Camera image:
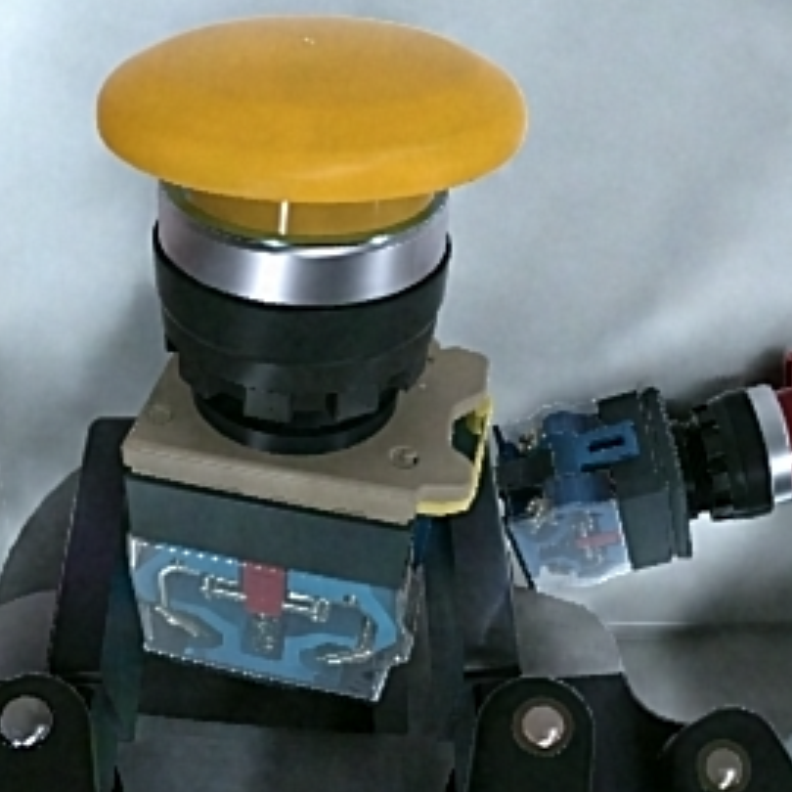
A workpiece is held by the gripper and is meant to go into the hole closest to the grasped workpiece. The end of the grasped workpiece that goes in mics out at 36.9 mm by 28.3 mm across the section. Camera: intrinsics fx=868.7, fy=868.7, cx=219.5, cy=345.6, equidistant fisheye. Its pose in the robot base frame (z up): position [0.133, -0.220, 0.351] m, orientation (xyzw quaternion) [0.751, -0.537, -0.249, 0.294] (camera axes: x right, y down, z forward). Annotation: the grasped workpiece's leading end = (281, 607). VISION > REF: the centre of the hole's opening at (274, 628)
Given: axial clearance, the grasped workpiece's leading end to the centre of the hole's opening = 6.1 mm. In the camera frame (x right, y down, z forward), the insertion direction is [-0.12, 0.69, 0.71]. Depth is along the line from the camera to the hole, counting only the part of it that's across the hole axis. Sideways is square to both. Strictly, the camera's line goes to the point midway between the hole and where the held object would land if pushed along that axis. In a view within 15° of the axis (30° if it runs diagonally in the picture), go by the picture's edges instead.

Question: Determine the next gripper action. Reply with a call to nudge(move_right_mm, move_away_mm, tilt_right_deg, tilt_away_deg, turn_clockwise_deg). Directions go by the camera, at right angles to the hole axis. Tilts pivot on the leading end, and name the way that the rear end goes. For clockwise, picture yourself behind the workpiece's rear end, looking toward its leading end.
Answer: nudge(0.2, -0.5, 10, -6, -13)
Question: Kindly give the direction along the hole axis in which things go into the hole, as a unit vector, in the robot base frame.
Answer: [-0.98, -0.18, 0.00]
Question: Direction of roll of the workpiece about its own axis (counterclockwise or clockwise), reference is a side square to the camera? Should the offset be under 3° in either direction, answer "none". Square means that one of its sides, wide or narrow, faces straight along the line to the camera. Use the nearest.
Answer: clockwise
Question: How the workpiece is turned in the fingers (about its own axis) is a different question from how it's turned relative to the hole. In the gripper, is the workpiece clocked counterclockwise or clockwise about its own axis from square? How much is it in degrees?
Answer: clockwise, 13°
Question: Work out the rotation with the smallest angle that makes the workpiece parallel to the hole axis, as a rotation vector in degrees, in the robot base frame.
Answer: [2, -9, -8]
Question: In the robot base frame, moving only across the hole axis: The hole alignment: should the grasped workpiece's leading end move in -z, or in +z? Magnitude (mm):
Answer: +z, 0.5 mm
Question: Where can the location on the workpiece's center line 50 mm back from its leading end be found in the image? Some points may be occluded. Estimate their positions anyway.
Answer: (298, 319)
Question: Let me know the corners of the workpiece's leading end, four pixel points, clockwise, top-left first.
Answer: (203, 516), (405, 555), (374, 711), (143, 660)
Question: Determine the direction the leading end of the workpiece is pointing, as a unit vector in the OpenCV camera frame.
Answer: [0.01, 0.81, 0.59]
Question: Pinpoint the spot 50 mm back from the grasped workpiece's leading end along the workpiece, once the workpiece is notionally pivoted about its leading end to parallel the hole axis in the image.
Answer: (370, 374)
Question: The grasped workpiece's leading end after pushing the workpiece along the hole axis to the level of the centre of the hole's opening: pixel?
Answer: (274, 625)
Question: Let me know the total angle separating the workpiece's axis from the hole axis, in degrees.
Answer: 12°
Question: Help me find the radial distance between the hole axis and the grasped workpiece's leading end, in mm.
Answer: 0.5 mm
